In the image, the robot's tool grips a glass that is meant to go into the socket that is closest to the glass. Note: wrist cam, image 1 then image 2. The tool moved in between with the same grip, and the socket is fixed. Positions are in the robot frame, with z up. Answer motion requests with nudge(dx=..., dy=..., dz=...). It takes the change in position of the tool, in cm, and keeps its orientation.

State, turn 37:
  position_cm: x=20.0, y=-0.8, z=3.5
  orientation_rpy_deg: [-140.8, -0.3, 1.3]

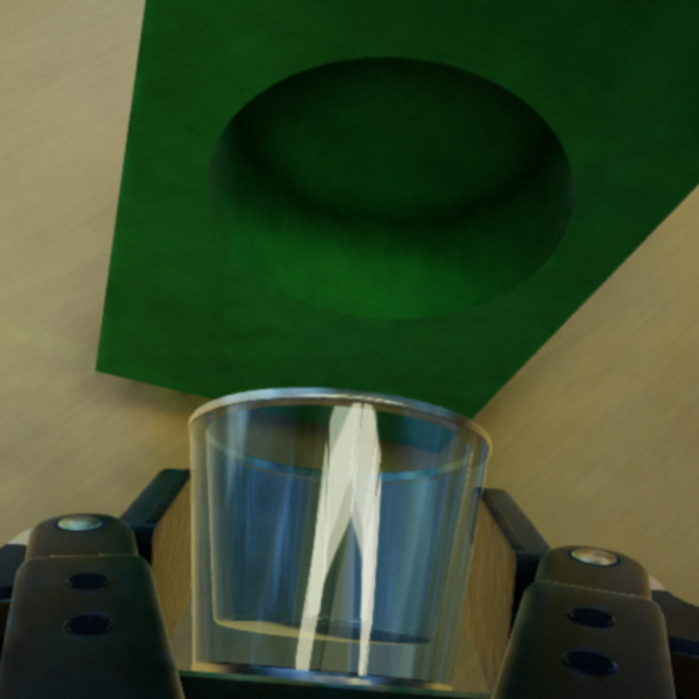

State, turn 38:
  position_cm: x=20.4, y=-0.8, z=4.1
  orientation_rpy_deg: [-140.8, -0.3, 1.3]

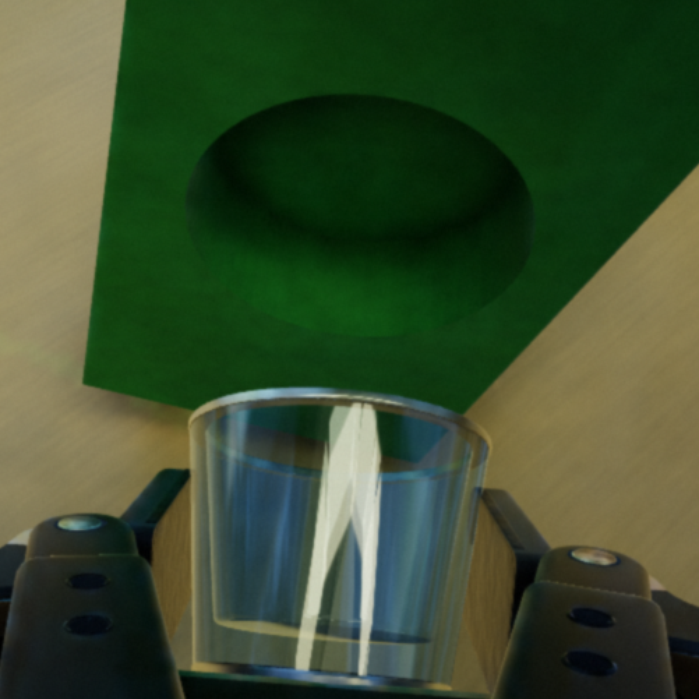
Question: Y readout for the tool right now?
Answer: -0.8 cm

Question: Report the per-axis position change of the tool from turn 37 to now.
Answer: x=0.4, y=0.0, z=0.6
